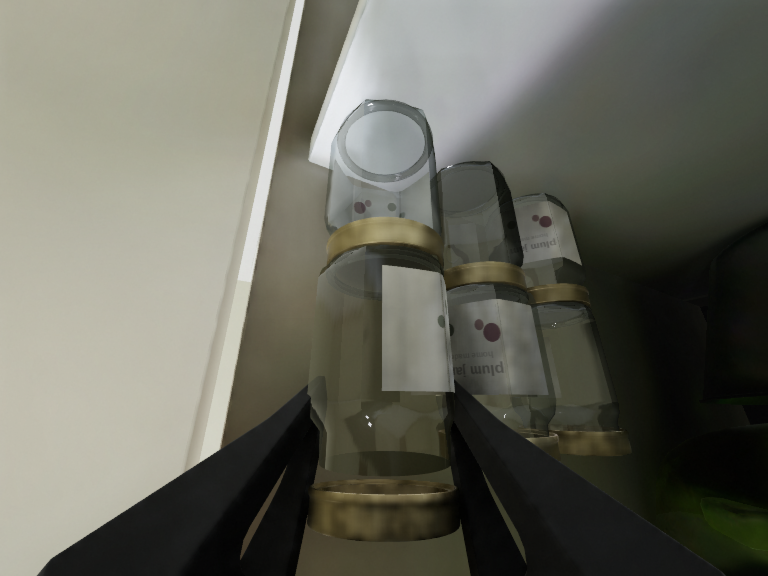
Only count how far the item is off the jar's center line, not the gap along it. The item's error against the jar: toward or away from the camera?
Away
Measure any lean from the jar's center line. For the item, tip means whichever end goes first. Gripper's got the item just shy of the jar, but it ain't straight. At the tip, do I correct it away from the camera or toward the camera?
Toward
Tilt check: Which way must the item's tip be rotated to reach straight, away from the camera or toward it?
The tip must be rotated 8° toward the camera.
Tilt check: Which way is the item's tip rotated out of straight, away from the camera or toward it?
The tip is rotated 8° away from the camera.
